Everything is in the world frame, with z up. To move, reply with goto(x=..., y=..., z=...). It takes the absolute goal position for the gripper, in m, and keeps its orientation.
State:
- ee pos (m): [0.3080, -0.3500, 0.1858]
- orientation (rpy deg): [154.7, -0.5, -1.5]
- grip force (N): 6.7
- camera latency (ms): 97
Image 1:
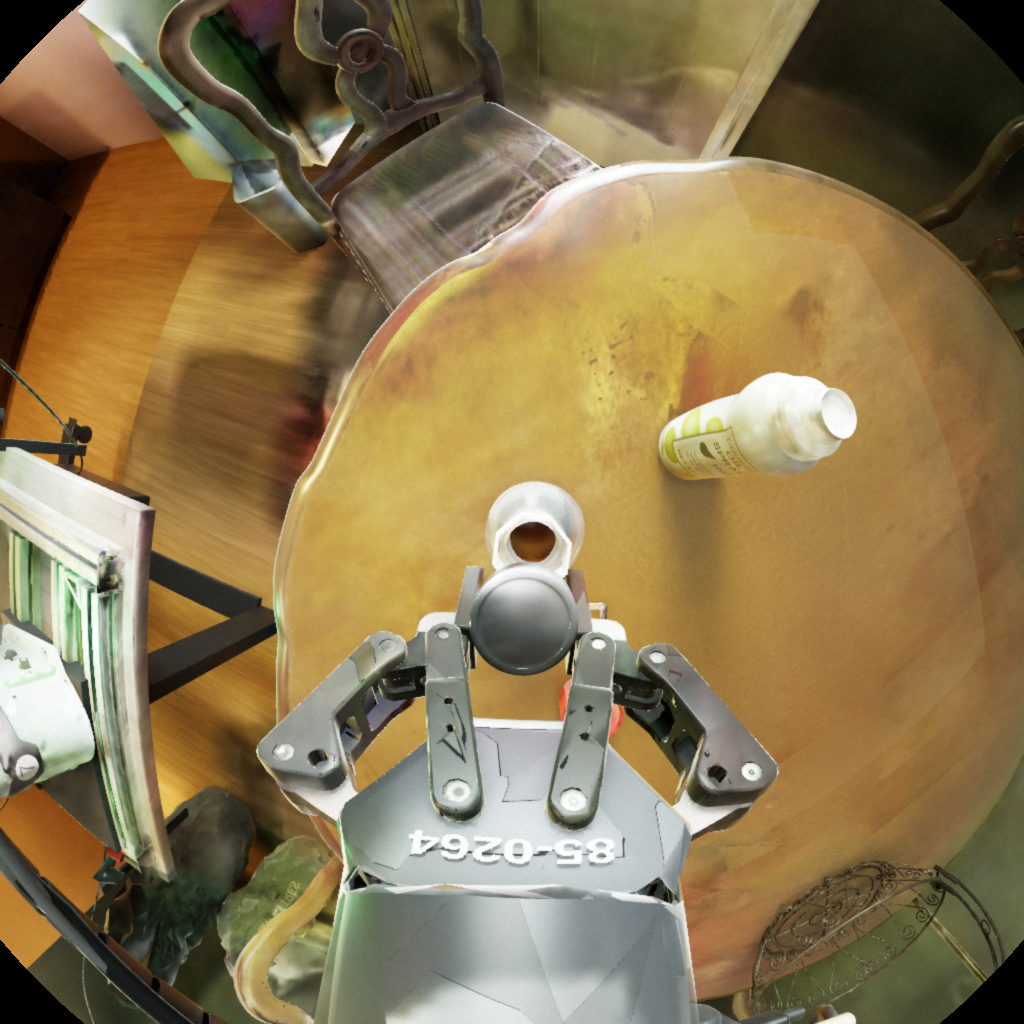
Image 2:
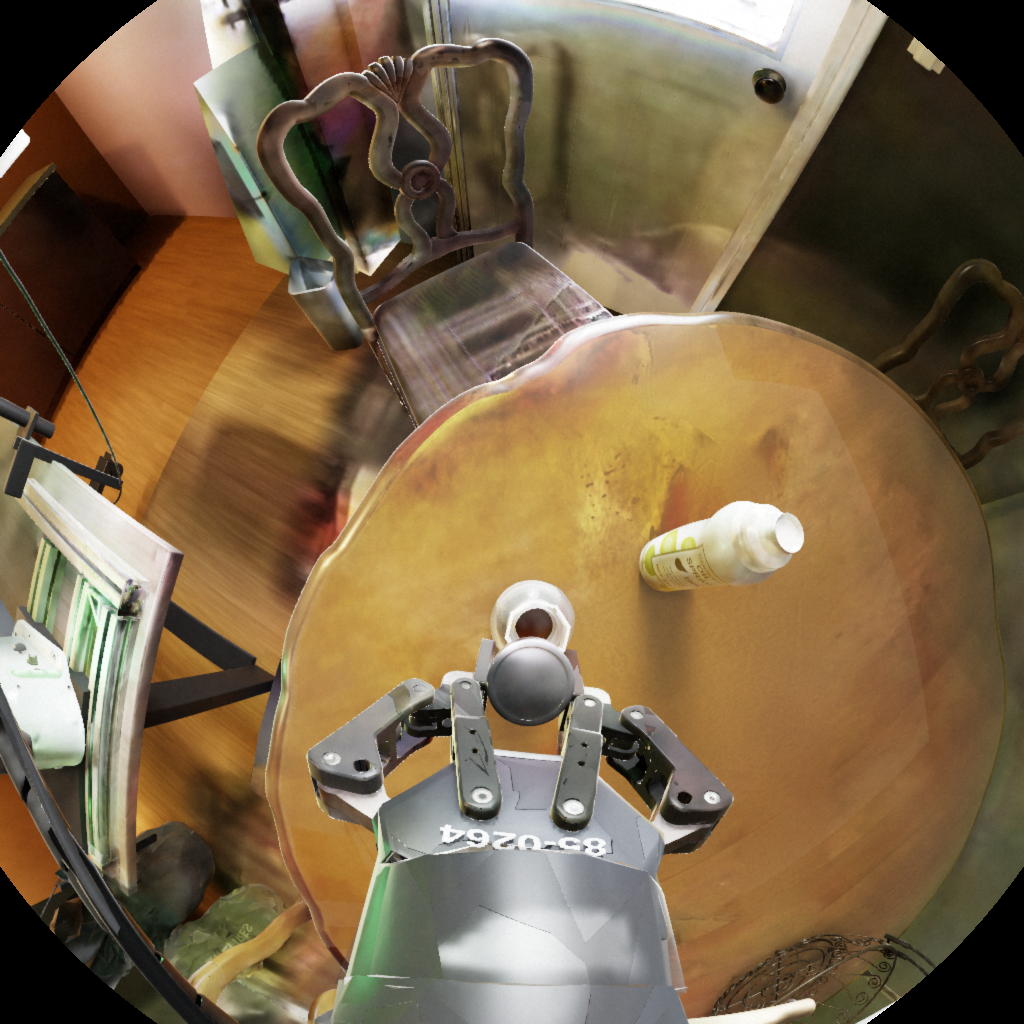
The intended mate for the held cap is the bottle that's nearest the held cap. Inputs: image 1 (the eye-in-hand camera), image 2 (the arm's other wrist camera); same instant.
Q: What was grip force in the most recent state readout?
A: 6.7 N

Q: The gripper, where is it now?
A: [0.3080, -0.3500, 0.1858]

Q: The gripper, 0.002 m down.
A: goto(x=0.3080, y=-0.3500, z=0.1838)
